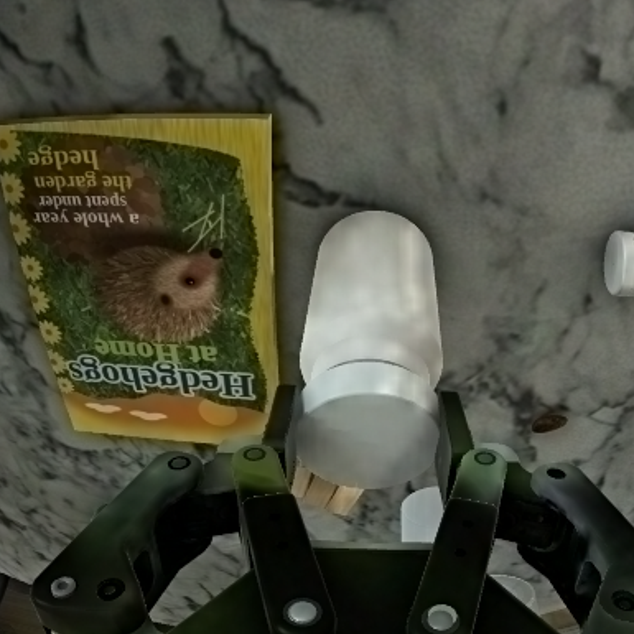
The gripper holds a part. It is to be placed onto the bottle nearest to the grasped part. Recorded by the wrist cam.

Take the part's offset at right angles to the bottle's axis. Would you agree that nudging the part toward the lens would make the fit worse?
Yes
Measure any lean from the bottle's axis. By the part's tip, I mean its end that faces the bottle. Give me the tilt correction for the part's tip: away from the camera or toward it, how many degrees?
Away from the camera, 2°
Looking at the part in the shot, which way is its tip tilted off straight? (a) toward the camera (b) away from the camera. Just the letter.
a
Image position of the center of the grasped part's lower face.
[368, 415]
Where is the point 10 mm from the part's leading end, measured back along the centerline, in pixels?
[368, 438]
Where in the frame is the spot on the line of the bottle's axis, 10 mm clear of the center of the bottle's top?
[368, 426]
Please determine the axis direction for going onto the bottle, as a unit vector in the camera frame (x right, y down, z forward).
[0.03, -0.65, 0.76]
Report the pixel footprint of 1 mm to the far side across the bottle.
2.1
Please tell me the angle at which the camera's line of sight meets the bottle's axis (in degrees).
45 deg
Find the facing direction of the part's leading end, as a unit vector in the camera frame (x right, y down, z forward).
[0.01, -0.67, 0.74]
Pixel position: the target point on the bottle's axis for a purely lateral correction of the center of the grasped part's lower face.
[368, 420]
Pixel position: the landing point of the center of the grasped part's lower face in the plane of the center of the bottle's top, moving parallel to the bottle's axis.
[368, 400]
